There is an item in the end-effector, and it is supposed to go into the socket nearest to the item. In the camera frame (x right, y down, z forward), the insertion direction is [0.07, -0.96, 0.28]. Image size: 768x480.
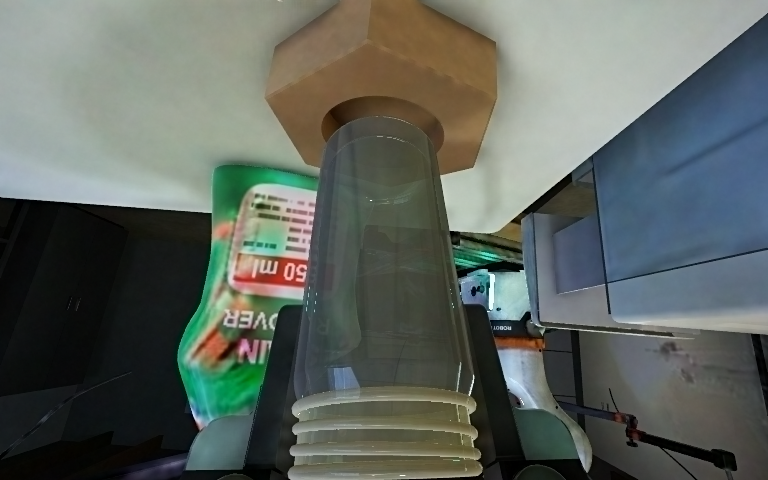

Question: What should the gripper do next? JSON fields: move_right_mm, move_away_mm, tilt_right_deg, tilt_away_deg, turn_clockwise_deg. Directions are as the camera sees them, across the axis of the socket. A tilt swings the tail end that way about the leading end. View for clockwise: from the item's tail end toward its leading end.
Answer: {"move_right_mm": 0.5, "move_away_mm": 0.4, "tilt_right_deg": -4, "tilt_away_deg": 19, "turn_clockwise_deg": 0}
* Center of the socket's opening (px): (382, 138)
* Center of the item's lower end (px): (379, 162)
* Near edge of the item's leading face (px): (381, 112)
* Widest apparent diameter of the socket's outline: 124 px
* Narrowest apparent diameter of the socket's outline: 71 px
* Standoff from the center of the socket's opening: 11.7 mm
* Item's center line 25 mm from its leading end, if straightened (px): (374, 218)
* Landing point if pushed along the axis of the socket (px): (381, 137)
